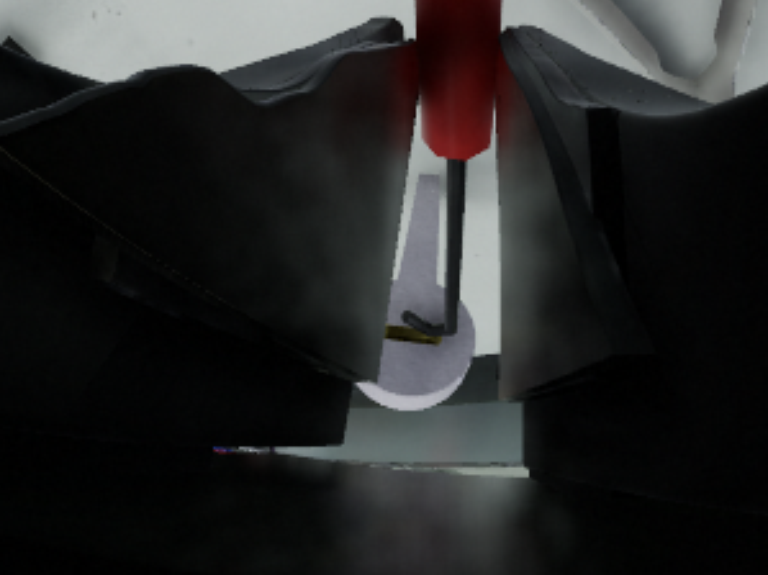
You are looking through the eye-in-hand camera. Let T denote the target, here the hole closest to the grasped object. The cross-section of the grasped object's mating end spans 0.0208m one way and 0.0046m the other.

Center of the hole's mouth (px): (411, 334)
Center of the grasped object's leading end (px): (430, 332)
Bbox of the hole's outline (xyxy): [382, 325, 439, 344]
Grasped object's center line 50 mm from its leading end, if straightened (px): (445, 273)
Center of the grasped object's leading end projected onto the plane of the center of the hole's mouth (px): (429, 336)
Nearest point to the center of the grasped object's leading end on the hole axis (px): (411, 330)

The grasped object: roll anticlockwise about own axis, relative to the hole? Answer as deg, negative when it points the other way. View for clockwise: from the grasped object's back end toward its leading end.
-6.4

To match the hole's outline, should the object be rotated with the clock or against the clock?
against

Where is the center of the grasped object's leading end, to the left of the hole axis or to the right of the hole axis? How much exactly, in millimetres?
Right, 7.2 mm

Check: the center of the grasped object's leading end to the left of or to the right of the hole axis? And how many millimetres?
Right, 7.2 mm

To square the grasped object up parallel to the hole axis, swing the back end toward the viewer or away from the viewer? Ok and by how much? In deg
Toward, 0.2 degrees

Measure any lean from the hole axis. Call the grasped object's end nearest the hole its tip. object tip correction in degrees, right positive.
-6.0

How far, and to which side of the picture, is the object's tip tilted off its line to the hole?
6.0° to the right
